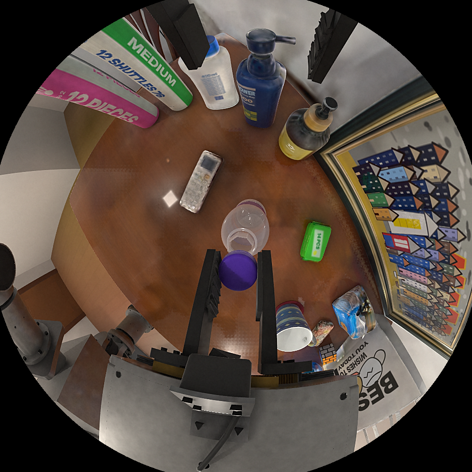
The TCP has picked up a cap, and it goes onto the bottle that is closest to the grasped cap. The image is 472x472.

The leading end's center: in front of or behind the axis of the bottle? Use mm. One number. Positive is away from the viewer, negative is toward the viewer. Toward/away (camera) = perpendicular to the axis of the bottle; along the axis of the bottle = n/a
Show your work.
Leading end at [239, 267], bottle at [240, 248]
Gap along the axis ≈ 18.0 mm
Pushed straight on, it lands at [241, 258]
Its miss has a component of 9.8 px away from the viewer
Scale that way ≈ 1.01 px/mm
Offset = 9.8 / 1.01 = 9.7 mm
Final answer: +9.7
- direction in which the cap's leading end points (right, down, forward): [0.09, -0.10, 0.99]
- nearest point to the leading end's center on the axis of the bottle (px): [237, 255]
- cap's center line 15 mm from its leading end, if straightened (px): [237, 276]
